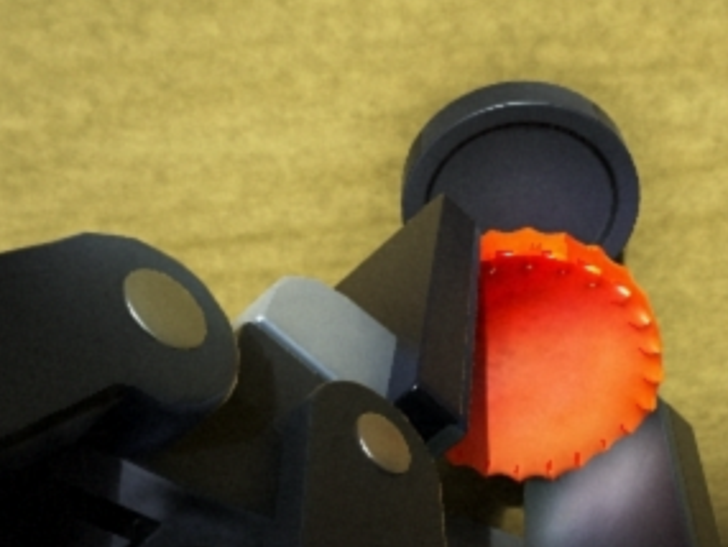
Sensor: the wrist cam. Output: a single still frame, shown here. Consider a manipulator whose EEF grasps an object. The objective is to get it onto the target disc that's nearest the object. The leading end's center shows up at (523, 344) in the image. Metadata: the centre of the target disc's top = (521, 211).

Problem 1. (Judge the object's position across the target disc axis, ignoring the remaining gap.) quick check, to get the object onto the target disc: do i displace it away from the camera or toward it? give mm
toward the camera, 6.0 mm
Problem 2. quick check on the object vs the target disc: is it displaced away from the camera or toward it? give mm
away from the camera, 6.0 mm
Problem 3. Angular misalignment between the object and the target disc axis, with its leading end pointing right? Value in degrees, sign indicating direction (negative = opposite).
5.7
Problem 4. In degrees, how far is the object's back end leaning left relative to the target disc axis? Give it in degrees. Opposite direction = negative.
5.7
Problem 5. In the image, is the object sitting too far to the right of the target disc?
No
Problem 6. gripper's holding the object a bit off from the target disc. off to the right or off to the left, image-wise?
to the left
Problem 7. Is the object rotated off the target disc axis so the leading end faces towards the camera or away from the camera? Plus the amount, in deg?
Away, 8.1°
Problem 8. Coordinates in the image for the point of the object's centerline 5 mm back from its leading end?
(523, 368)
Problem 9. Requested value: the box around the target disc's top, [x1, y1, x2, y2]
[401, 100, 640, 305]
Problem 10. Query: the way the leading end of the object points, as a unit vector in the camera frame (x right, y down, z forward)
[0.06, -0.47, 0.88]
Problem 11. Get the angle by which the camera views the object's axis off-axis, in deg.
33.2°
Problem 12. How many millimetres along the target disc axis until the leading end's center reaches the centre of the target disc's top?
19.8 mm
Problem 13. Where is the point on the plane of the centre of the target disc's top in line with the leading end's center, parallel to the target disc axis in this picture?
(507, 250)
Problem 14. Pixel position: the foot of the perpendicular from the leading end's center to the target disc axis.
(540, 302)
